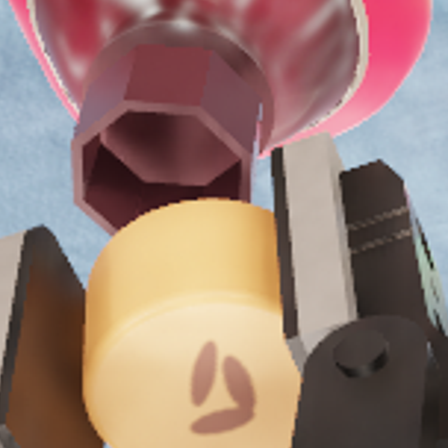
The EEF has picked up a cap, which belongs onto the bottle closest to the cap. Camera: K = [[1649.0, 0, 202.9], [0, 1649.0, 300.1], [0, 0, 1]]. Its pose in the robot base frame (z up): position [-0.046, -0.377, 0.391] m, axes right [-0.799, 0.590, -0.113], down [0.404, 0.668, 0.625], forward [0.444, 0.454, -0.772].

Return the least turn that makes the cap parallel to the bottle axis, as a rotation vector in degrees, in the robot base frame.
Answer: [5, 6, 0]
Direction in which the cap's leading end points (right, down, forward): [-0.02, -0.63, 0.77]

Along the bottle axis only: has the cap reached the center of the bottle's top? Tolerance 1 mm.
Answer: No
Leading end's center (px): (210, 298)
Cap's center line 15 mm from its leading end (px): (213, 381)
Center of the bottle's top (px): (161, 180)

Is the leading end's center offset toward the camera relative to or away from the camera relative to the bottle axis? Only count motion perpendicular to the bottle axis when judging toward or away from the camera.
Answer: Away

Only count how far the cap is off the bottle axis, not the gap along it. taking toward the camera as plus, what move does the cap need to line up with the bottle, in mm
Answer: +3.2 mm

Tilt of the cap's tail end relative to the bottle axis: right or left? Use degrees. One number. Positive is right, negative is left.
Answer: 7.4

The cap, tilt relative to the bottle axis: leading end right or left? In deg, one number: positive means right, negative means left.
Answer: -7.4
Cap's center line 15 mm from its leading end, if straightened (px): (196, 379)

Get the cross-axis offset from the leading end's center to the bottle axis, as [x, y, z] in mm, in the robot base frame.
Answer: [4.0, -8.7, 0.0]
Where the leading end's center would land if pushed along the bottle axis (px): (225, 213)
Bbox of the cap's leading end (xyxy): [86, 197, 335, 390]
